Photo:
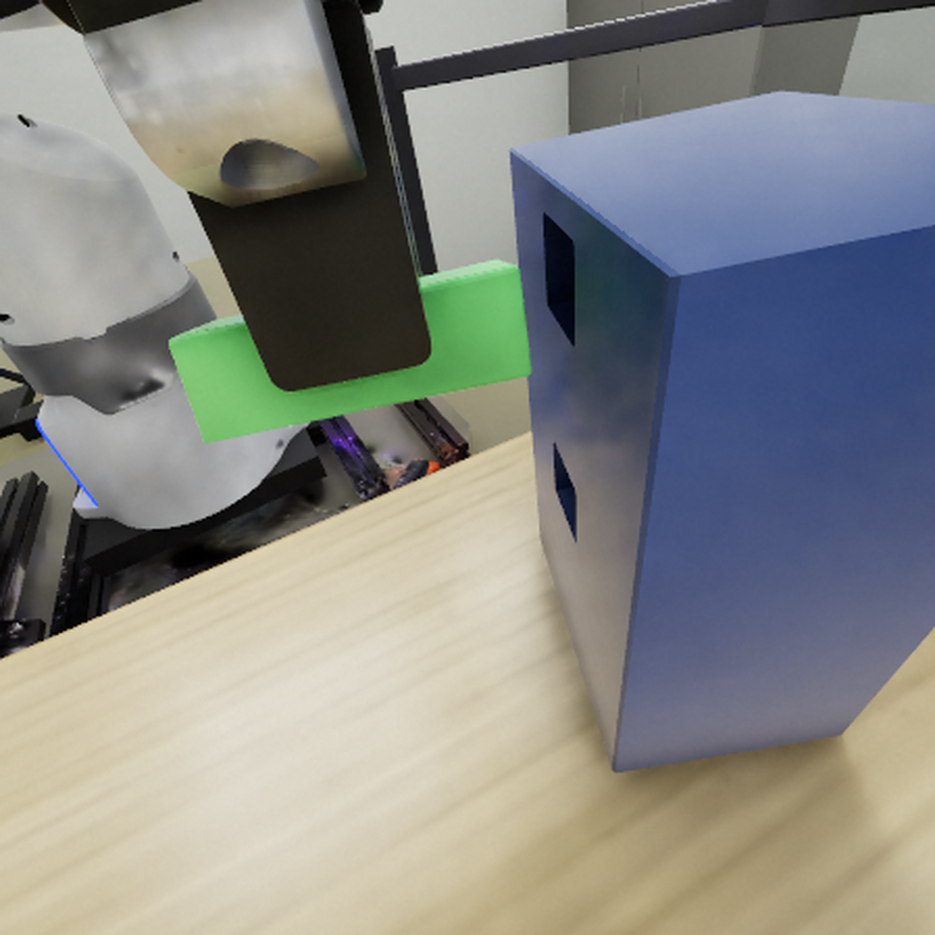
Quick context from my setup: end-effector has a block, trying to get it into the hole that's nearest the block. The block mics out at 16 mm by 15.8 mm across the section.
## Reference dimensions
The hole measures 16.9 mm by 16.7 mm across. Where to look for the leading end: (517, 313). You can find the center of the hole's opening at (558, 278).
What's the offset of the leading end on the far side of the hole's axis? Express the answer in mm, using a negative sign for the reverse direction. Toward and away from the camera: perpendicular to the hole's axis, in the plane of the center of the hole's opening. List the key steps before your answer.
Leading end at (517, 313), hole at (558, 278)
Gap along the axis ≈ 8.0 mm
Pushed straight in, it lands at (569, 303)
Its miss has a component of 7.3 px nearer to the camera
Scale that way ≈ 1.65 px/mm
Offset = 7.3 / 1.65 = 4.4 mm
=> -4.4
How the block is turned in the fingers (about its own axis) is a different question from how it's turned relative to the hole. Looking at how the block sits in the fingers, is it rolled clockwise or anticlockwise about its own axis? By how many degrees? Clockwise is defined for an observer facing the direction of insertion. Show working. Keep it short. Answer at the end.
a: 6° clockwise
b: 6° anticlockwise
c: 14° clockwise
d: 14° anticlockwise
Across its leading end, its midline runs from (509, 260) to (524, 362)
Square in the fingers, that would run from (512, 263) to (521, 358)
So it's rolled about 14° anticlockwise
=> d
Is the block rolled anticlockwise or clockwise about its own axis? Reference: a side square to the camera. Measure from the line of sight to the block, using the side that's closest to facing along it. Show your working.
Across its leading end, its midline runs from (509, 260) to (524, 362)
Square to the camera, that would run from (508, 261) to (525, 364)
So it's rolled about 11° clockwise
=> clockwise
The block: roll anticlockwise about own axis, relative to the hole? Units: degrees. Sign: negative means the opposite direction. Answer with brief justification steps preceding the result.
Across its leading end, its midline runs from (509, 260) to (524, 362)
Matched to the hole, that would run from (512, 263) to (521, 357)
So it's rolled about 16° anticlockwise
=> 16
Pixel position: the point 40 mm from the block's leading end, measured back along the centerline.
(260, 366)
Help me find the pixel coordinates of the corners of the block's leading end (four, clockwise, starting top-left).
(501, 257), (520, 264), (534, 377), (514, 350)
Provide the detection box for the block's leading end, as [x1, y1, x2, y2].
[501, 257, 534, 377]
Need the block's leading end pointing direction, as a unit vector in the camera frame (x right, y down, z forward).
[0.98, -0.19, -0.03]
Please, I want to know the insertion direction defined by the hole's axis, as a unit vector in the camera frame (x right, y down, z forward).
[0.98, -0.19, -0.03]
